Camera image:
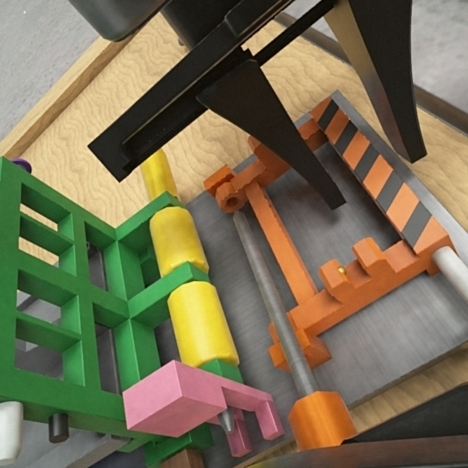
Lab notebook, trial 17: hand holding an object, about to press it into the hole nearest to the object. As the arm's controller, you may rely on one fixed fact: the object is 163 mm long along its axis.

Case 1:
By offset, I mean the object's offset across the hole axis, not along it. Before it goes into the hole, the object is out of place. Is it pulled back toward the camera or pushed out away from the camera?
Pushed out
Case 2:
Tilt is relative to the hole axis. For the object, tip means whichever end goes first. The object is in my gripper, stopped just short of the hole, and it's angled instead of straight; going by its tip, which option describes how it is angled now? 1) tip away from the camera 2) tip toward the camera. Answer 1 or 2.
1
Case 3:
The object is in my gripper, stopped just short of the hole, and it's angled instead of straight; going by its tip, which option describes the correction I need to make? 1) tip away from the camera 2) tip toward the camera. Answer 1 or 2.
2
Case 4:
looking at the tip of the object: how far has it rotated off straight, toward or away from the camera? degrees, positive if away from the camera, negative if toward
+15°
